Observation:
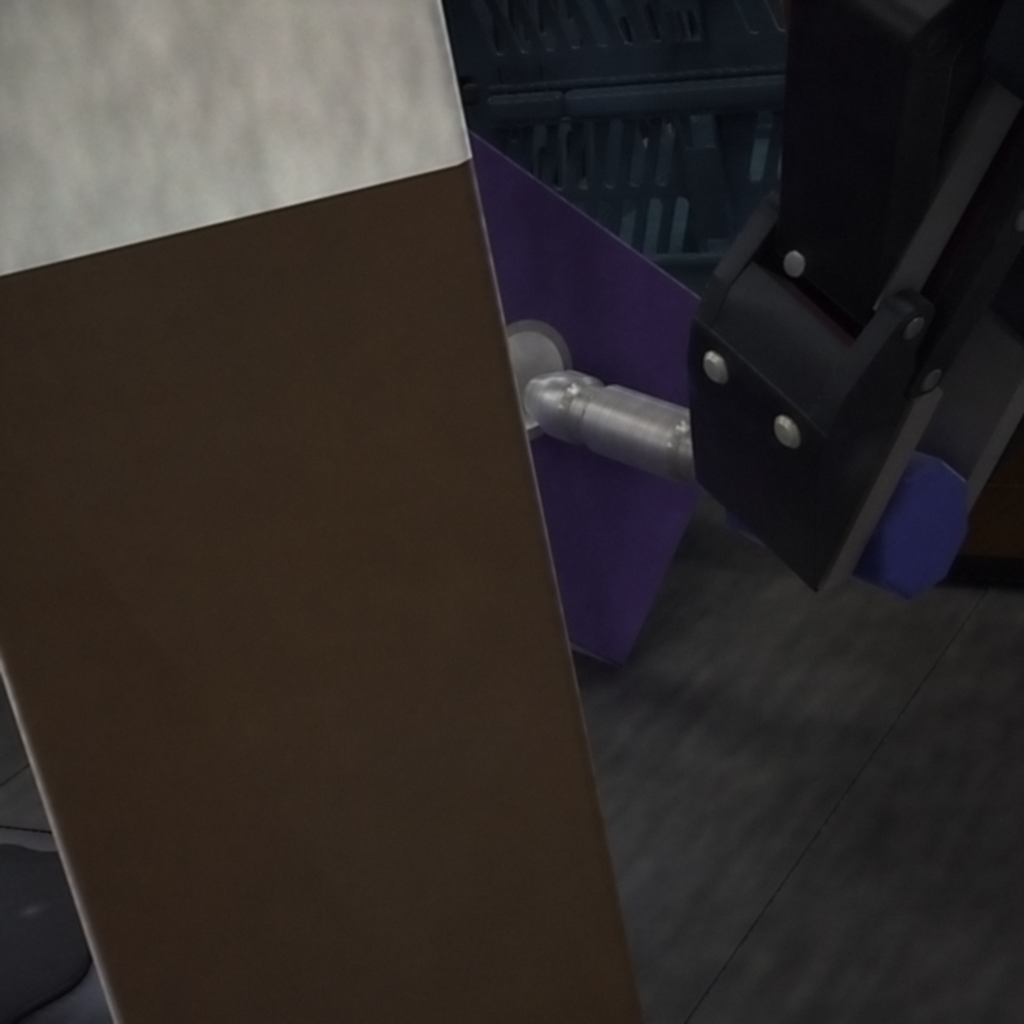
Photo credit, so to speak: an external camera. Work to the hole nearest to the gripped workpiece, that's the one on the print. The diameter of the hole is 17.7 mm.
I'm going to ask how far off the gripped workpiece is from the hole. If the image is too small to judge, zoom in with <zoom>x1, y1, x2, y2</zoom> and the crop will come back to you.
<zoom>420, 200, 710, 490</zoom>
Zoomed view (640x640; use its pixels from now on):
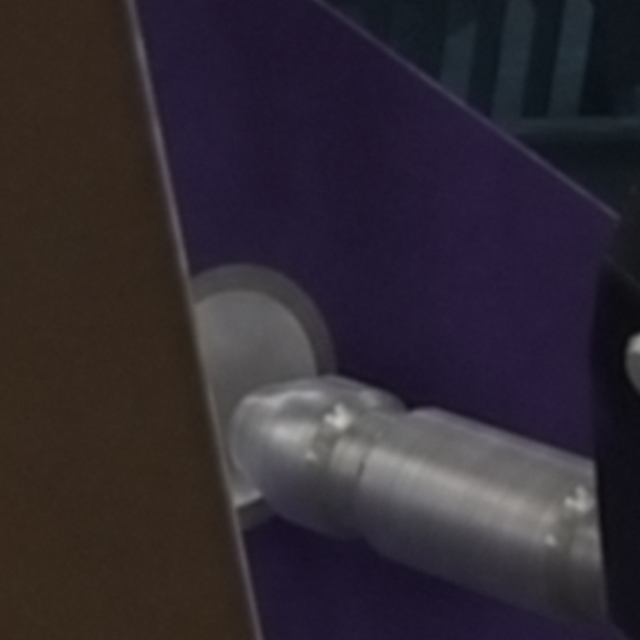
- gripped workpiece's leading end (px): (259, 429)
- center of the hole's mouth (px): (231, 399)
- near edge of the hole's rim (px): (146, 379)
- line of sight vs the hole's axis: 39°
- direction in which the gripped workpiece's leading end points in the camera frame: [-0.65, -0.28, 0.71]
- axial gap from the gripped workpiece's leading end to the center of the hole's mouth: 3.4 mm
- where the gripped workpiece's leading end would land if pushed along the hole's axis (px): (233, 423)
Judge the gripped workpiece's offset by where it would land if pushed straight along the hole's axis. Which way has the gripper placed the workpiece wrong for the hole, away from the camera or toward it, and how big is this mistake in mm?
Away from the camera, 0.7 mm.
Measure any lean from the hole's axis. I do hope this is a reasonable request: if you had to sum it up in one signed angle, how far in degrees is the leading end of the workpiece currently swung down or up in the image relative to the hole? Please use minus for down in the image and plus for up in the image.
+4°
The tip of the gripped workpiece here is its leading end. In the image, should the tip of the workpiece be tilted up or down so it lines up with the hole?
down
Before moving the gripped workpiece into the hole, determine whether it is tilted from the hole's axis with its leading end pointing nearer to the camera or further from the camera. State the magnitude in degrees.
nearer, 5°
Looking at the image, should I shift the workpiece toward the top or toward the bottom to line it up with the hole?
Shift it toward the top of the image.
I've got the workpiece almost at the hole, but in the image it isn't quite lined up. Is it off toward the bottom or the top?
bottom
